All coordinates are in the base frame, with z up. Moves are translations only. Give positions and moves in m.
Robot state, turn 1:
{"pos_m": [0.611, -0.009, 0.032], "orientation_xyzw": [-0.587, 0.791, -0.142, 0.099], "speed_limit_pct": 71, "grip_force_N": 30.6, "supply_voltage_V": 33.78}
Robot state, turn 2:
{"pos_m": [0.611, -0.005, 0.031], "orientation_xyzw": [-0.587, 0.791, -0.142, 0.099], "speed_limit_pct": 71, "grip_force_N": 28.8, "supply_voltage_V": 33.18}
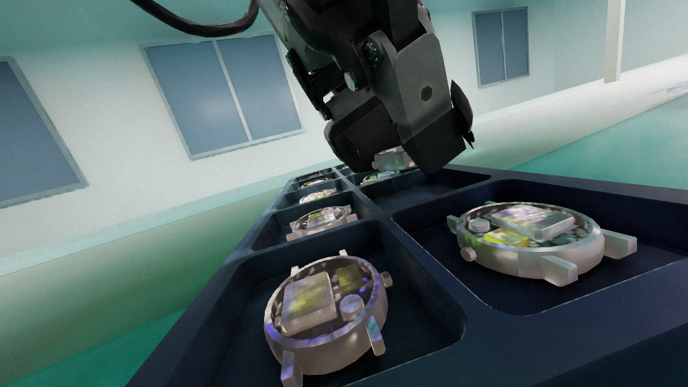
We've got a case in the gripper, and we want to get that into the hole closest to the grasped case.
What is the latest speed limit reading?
71%
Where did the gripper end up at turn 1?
[0.611, -0.009, 0.032]
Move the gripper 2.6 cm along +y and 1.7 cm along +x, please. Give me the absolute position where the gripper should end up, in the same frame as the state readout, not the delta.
[0.628, 0.021, 0.031]
